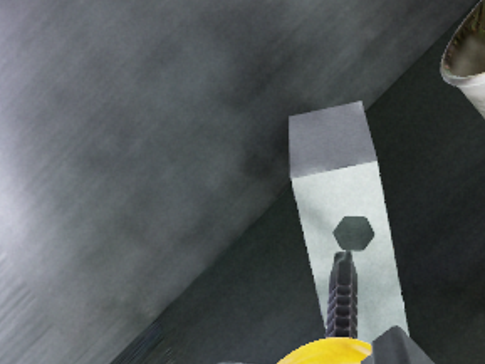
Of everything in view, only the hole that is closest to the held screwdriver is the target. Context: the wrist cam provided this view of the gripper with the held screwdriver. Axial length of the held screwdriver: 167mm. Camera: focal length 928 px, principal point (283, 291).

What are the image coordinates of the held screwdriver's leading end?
(344, 252)

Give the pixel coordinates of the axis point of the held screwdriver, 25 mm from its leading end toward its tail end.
(343, 295)

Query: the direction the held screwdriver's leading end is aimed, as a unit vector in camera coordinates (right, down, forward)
[0.07, -0.39, 0.92]

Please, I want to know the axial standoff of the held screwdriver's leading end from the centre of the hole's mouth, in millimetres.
4.7

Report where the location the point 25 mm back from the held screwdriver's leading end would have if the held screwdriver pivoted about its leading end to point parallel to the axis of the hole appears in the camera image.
(351, 303)

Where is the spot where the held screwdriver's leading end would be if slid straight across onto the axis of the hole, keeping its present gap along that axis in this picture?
(355, 241)

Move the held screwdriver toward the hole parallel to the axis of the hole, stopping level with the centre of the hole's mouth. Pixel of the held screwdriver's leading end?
(343, 244)

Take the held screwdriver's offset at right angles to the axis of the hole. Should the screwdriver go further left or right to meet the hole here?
right

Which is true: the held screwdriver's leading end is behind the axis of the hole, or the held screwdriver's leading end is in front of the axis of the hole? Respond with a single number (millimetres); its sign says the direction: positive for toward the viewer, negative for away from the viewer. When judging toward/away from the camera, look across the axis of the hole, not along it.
-2.3

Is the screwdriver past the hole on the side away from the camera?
Yes

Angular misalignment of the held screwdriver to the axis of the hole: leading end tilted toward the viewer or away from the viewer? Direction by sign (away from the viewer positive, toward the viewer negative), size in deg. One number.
4.8

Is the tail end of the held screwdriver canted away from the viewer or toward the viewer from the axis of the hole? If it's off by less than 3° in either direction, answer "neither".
toward

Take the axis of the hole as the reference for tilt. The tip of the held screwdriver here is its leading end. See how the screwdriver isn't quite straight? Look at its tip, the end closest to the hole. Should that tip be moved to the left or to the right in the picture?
Left

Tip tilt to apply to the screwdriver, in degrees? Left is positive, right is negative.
+3.3°

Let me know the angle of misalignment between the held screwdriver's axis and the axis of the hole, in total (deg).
5.9
